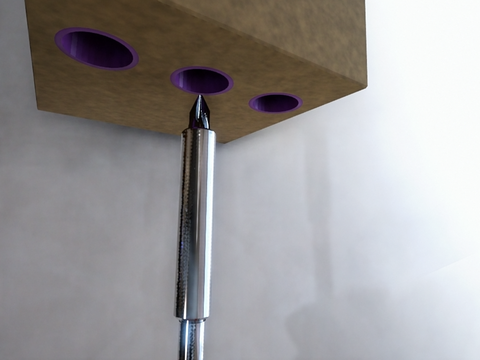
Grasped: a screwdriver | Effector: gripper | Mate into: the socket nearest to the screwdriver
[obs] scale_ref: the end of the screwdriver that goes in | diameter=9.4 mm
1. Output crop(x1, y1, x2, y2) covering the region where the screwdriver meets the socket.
crop(130, 50, 300, 220)
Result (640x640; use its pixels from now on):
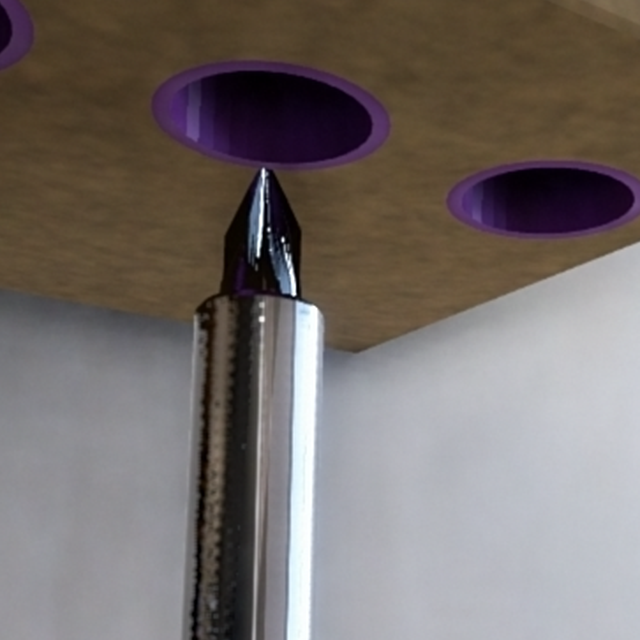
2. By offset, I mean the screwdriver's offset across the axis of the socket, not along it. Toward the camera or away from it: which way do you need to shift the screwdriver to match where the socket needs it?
Toward
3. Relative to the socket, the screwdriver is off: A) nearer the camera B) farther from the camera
B
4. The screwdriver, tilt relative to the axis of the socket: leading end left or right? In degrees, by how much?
1 degree left
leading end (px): (265, 170)
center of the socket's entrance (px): (272, 121)
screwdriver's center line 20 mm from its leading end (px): (255, 428)
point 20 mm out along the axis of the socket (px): (260, 387)
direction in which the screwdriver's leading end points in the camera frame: [0.01, -0.98, 0.18]
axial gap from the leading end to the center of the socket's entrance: 3 mm
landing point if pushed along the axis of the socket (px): (266, 135)
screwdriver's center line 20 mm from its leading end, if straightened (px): (252, 431)
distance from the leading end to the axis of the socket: 2 mm
